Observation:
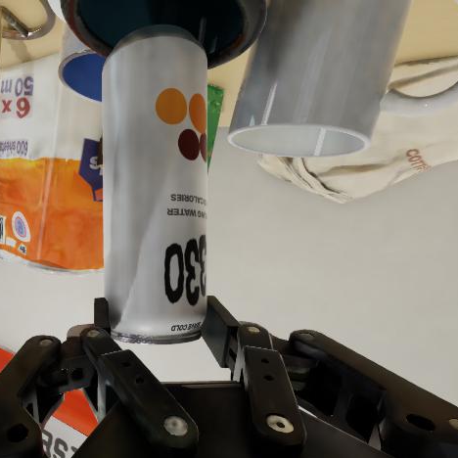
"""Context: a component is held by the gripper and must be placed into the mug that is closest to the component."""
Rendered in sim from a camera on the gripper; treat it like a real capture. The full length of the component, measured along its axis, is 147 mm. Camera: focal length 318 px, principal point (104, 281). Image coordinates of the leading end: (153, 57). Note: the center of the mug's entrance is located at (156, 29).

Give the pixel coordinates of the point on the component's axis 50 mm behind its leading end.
(155, 153)

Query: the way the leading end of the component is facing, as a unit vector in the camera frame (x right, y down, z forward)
[-0.02, -1.00, -0.02]

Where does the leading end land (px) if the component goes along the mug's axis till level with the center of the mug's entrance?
(158, 25)

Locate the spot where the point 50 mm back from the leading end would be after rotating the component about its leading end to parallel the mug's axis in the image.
(136, 157)

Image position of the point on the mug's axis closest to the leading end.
(151, 60)

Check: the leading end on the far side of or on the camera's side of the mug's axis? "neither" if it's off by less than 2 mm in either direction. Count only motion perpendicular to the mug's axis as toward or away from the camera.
camera's side

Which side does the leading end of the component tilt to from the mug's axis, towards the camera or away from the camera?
away

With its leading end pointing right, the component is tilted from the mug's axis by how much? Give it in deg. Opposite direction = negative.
-11
